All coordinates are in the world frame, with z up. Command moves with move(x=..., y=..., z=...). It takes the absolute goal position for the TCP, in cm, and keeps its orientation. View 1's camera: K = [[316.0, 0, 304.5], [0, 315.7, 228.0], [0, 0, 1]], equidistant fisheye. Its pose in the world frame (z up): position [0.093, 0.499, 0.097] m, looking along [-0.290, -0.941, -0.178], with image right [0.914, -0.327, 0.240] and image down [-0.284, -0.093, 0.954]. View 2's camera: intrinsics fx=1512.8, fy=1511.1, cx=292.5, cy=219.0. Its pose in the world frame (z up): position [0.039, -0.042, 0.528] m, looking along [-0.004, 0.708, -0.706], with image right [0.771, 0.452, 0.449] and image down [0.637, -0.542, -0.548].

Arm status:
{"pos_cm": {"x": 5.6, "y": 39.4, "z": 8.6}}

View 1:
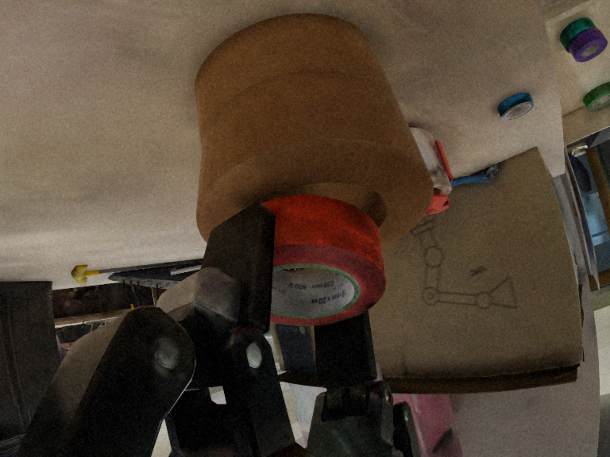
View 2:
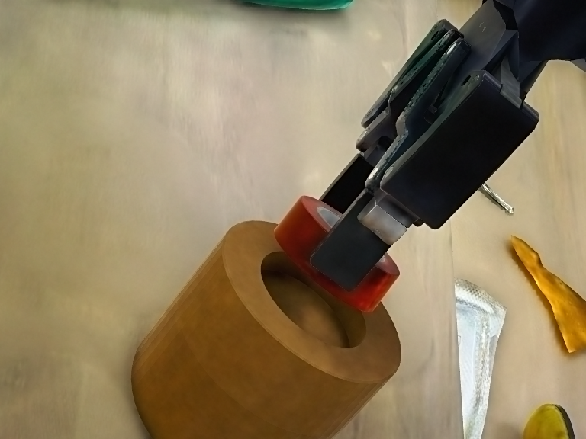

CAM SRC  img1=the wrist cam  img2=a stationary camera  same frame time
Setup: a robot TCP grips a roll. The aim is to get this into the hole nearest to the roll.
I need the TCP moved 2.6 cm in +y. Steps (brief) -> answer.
Now at {"x": 5.6, "y": 39.4, "z": 8.6}
Move by {"x": 0.0, "y": 2.6, "z": 0.0}
x: 5.6 + 0.0 = 5.6
y: 39.4 + 2.6 = 42.0
z: 8.6 + 0.0 = 8.6
So: move(x=5.6, y=42.0, z=8.6)
